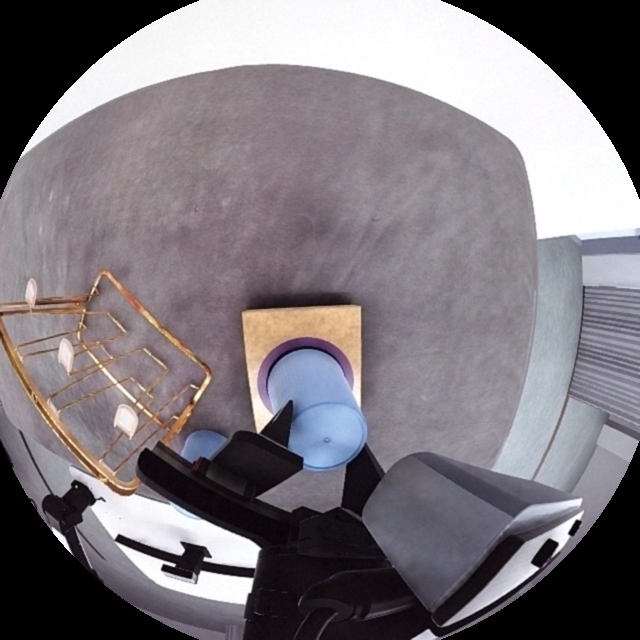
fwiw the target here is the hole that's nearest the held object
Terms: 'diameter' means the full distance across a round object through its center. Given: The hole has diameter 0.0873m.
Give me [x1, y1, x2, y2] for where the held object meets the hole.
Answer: [240, 310, 410, 480]
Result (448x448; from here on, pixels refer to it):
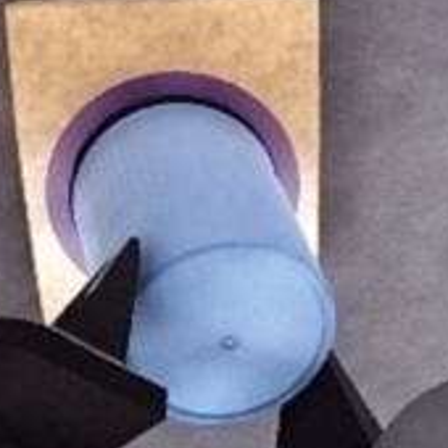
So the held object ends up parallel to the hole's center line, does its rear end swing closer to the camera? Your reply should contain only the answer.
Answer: No
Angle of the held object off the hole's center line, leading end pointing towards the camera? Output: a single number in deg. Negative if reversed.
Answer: -3
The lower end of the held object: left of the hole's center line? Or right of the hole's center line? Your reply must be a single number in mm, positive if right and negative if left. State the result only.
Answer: 0
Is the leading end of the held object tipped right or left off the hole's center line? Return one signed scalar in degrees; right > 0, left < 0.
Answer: -3
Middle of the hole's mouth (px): [174, 197]
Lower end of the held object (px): [176, 203]
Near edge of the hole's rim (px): [155, 96]
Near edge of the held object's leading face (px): [157, 104]
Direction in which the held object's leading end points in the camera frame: [-0.17, -0.06, 0.98]
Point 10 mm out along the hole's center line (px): [176, 207]
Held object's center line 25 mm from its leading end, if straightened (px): [182, 229]
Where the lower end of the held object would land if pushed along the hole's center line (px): [176, 199]
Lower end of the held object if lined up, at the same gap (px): [175, 201]
